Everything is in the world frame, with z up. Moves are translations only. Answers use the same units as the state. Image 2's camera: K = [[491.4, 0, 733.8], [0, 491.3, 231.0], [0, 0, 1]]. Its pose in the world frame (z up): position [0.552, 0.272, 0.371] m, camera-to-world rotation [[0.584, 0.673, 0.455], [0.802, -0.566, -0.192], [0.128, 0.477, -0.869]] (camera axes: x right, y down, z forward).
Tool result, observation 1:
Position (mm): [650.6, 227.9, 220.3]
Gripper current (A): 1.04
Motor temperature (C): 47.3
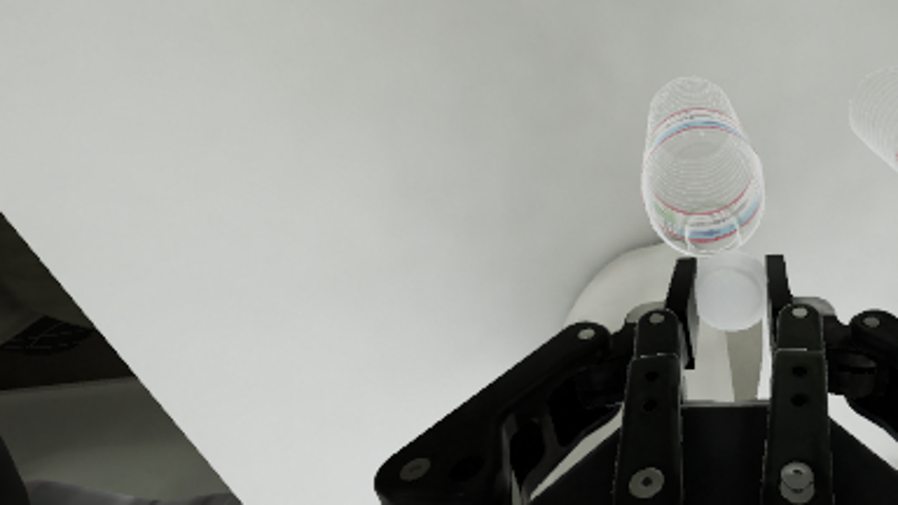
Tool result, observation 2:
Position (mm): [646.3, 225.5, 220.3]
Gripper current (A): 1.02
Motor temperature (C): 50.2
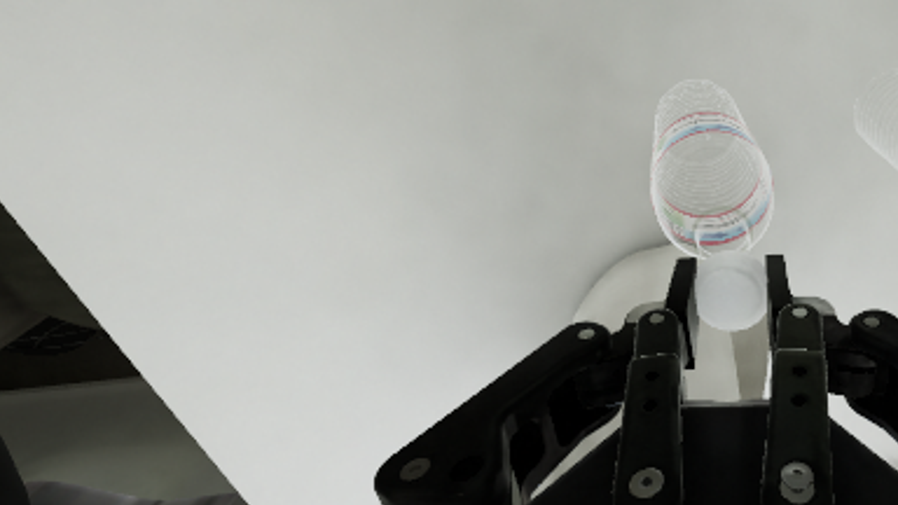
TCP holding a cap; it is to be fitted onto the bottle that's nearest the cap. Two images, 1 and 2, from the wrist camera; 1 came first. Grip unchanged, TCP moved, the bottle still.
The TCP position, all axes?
[646.3, 225.5, 220.3]
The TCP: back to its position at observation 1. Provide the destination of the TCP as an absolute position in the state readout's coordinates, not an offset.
[650.6, 227.9, 220.3]
